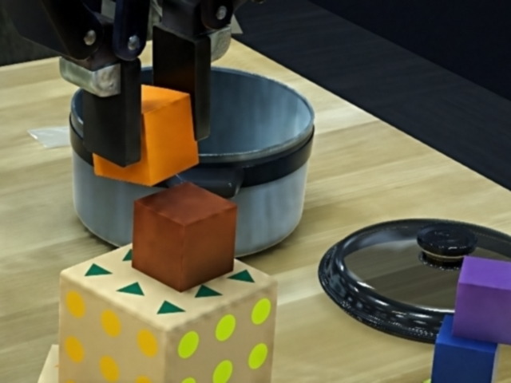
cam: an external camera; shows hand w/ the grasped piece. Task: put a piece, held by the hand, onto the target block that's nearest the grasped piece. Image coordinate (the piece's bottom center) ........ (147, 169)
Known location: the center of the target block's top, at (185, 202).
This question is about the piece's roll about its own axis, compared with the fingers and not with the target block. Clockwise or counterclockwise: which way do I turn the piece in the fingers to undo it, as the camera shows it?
clockwise
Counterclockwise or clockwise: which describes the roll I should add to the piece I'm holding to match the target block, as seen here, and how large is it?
Clockwise, 6°.
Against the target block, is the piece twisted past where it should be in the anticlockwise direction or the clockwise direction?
anticlockwise
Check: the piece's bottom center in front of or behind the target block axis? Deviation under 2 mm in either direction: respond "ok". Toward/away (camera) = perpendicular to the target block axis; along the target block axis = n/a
Behind
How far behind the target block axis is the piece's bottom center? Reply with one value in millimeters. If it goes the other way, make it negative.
+7.1
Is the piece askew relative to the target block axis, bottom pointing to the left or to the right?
Right
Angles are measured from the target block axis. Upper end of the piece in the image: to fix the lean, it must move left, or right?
right
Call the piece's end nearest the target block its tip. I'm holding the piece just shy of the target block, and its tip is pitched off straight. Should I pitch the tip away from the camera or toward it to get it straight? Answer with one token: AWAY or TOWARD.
AWAY
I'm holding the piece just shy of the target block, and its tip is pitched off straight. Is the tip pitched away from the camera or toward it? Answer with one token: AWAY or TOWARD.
TOWARD
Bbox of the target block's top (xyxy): [132, 180, 238, 225]
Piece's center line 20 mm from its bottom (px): (141, 113)
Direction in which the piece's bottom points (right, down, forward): [0.07, 0.94, 0.34]
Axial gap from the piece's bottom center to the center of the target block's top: 8.3 mm
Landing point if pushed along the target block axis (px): (146, 191)
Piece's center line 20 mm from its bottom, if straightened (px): (149, 114)
